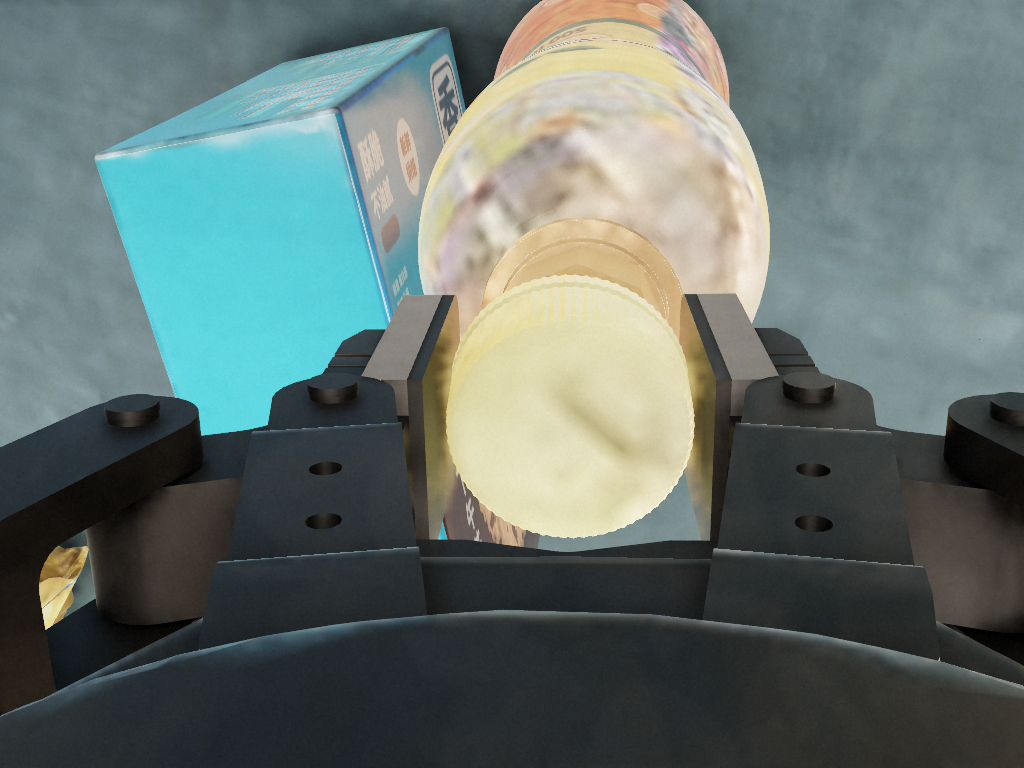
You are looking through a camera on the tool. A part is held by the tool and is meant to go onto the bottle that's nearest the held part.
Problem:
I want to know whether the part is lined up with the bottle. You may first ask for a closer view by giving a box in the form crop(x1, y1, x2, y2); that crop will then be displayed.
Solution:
crop(400, 130, 860, 590)
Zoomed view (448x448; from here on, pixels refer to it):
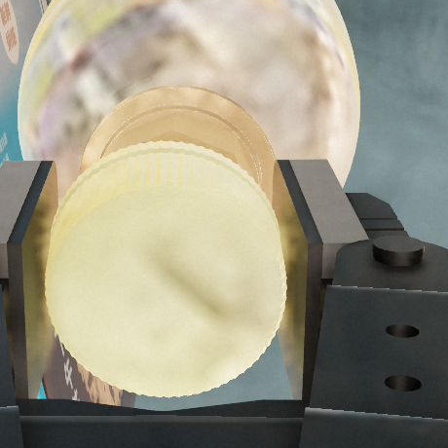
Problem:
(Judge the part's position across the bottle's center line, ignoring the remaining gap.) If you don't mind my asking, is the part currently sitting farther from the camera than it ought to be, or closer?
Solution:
closer
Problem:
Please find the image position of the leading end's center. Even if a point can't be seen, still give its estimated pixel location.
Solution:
x=164, y=249
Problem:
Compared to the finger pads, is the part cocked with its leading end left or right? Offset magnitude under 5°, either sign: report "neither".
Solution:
neither
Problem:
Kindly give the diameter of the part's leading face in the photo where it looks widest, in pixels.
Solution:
231
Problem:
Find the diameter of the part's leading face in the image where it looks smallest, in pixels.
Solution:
210
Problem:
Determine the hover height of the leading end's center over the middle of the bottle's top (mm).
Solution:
22
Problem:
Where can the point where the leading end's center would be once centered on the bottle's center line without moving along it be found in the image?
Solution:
x=163, y=268
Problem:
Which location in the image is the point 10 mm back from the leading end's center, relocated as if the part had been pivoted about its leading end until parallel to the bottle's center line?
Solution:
x=159, y=280
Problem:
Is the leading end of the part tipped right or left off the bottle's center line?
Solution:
left
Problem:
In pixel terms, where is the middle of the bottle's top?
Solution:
x=173, y=210
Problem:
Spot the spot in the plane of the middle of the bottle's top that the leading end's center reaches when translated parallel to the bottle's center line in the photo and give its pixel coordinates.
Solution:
x=175, y=193
